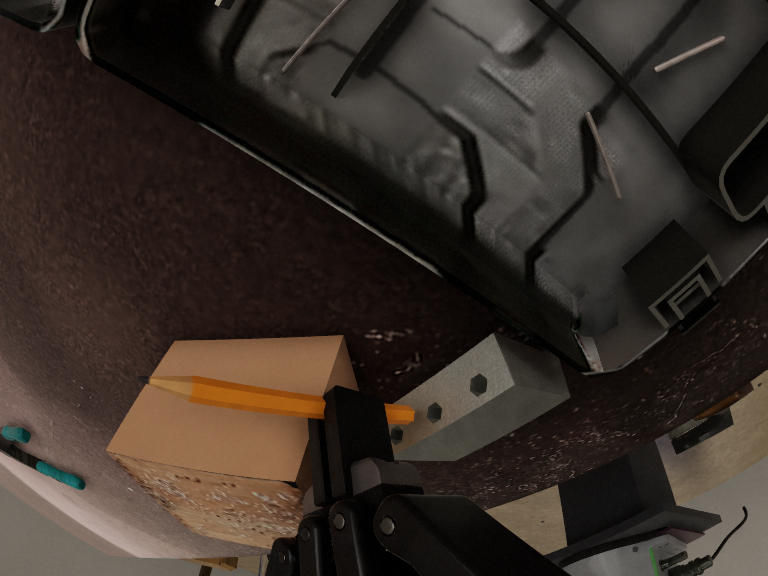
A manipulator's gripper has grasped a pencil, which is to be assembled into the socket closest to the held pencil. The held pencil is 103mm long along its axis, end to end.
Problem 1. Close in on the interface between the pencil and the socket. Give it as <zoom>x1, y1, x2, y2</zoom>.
<zoom>370, 350, 470, 450</zoom>
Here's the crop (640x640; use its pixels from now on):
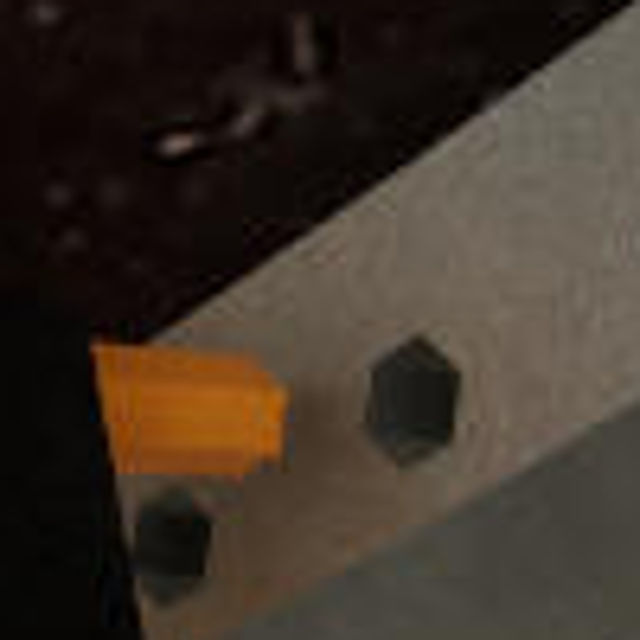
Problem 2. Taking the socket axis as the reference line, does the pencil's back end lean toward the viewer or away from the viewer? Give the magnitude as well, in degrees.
toward, 4 degrees
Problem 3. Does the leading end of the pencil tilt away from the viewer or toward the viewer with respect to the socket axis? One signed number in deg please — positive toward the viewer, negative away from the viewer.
-4
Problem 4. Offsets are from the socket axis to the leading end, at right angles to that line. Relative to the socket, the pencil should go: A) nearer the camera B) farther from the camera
A
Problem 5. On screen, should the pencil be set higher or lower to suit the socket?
higher
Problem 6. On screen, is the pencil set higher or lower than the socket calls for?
lower
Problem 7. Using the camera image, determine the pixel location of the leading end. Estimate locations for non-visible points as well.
(244, 417)
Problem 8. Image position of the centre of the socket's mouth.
(412, 402)
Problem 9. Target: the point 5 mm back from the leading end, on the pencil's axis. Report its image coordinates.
(189, 413)
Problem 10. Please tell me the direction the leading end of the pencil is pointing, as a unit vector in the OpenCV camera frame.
[0.73, 0.27, 0.63]
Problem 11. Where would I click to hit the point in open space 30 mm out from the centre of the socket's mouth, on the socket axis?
(46, 348)
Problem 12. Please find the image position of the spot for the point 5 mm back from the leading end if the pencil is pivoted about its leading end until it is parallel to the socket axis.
(186, 409)
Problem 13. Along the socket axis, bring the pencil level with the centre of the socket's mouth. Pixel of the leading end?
(322, 427)
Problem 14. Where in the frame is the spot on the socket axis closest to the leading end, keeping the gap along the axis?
(333, 392)
